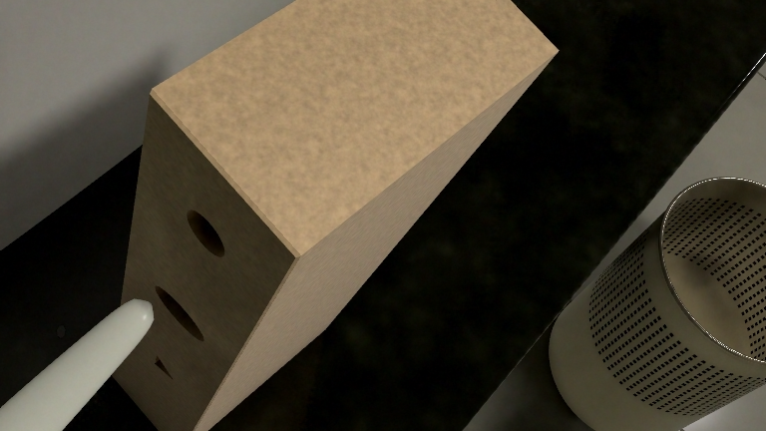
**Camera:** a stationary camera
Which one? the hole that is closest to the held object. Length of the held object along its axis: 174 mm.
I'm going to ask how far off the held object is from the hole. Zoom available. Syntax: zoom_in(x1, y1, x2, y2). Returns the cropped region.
zoom_in(0, 111, 320, 431)
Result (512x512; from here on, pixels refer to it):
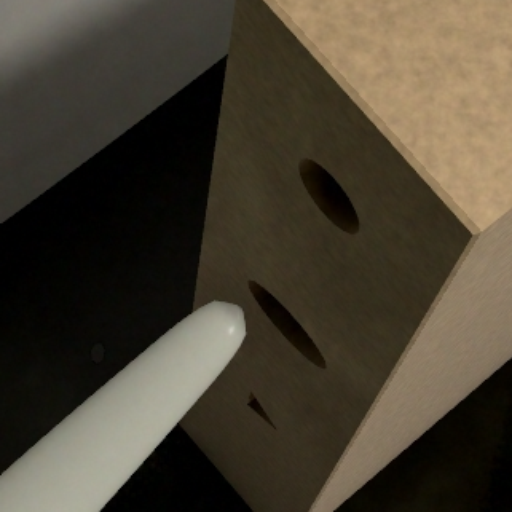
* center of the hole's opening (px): [286, 324]
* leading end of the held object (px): [239, 307]
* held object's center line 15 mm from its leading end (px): [148, 397]
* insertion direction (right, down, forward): [0.68, -0.56, 0.47]
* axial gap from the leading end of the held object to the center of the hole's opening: 2.8 mm
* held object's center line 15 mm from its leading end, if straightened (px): [133, 387]
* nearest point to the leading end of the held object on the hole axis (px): [267, 339]
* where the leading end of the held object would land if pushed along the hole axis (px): [258, 293]

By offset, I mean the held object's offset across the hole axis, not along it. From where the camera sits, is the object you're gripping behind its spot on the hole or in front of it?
Behind

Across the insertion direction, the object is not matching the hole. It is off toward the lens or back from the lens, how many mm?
Back from the lens, 1.4 mm.

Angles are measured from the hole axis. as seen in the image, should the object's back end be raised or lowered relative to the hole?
it should be raised.

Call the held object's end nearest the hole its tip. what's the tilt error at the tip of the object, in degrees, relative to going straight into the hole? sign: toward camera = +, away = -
+27.1°

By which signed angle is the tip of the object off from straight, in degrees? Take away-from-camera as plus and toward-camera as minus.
-27.1°
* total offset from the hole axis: 5.1 mm
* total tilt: 28.0°
